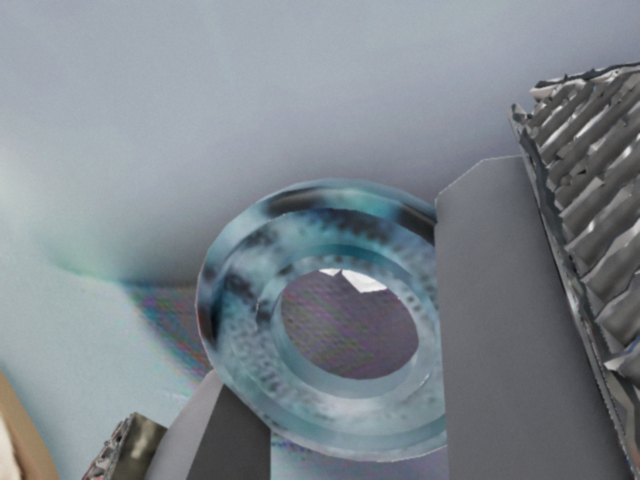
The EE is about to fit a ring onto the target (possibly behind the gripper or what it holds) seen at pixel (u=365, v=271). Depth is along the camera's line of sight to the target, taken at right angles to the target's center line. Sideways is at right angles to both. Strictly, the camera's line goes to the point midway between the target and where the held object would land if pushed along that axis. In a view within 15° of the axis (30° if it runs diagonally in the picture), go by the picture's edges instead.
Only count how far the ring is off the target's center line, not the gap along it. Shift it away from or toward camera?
Away
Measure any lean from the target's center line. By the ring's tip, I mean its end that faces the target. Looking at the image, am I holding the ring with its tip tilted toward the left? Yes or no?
Yes
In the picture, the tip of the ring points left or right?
left
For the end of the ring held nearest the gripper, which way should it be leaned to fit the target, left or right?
left
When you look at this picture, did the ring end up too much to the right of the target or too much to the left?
right
